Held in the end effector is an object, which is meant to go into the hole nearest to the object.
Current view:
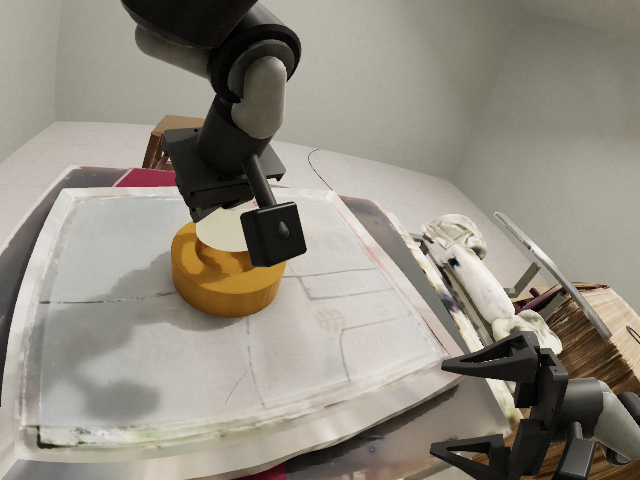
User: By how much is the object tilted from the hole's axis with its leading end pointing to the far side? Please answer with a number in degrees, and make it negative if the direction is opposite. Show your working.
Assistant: If it were straight, the object would be seen about 53° from end-on
It's seen about 60° from end-on
Its upper end leans 60 - 53 = 7° to the far side, so its leading end points to the near side
Answer: -7
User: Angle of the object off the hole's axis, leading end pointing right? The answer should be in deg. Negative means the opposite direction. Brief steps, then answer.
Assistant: Leading end at (232, 231)
30 mm back along its center line: (233, 208)
If it were straight, that would be at (235, 210)
The difference has a component of 1.9 px left
At about 0.88 px/mm, that's 1.9 / 0.88 = 2.2 mm
Its upper end leans asin(2.2 / 30) = 4° that way, so its leading end points right
Answer: +4
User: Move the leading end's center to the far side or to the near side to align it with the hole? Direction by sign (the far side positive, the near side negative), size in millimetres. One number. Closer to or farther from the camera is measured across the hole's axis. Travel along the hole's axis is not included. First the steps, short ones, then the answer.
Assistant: Leading end at (232, 231), hole at (229, 248)
Gap along the axis ≈ 26.2 mm
Pushed straight in, it lands at (229, 248)
Its miss has a component of 0.0 px to the far side
Scale that way ≈ 0.53 px/mm
Offset = 0.0 / 0.53 = 0.0 mm
Answer: 0.0
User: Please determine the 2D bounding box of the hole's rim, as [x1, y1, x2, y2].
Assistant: [194, 227, 263, 273]
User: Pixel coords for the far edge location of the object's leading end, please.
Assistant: (234, 215)
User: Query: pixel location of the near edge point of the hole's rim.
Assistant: (226, 273)
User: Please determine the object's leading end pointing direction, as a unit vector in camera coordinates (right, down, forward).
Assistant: [-0.20, 0.85, 0.49]
